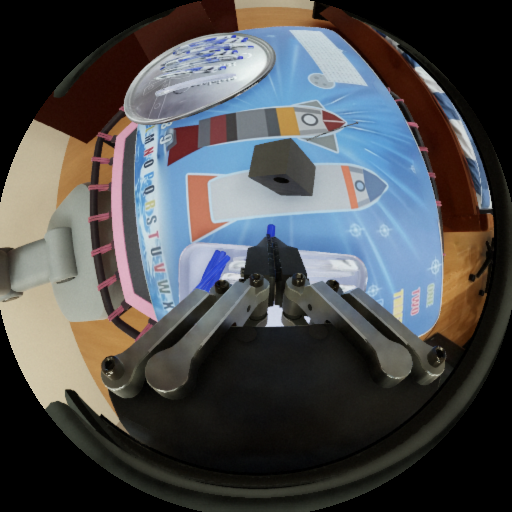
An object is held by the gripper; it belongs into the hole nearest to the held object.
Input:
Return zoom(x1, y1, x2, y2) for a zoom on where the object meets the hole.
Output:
zoom(200, 140, 310, 250)
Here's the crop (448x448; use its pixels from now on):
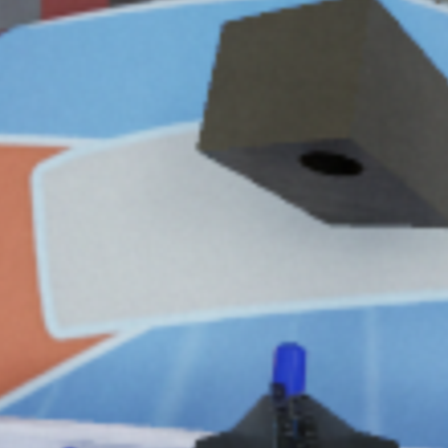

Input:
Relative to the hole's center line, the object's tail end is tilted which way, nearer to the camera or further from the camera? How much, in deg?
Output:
Can't tell exactly from this view: probably between 9° nearer and 20° further. A closer look or another angle would help.

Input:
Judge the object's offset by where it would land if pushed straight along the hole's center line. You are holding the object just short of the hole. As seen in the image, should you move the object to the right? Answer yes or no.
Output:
Yes

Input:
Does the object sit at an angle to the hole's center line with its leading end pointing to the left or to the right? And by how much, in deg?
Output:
Left, 5°

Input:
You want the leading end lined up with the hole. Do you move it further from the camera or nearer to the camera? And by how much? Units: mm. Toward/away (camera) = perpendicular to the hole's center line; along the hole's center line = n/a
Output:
Can't tell exactly from this view: somewhere between 2 mm nearer and 9 mm further. I'd look again from closer, or from another side.
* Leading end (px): (291, 344)
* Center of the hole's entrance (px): (331, 164)
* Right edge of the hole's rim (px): (364, 170)
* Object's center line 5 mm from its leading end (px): (289, 371)
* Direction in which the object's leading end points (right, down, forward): [0.08, -0.99, -0.09]
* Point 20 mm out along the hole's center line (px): (315, 264)
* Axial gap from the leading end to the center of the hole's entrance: 36 mm
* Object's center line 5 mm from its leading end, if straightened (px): (286, 371)
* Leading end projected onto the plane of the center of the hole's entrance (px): (321, 160)
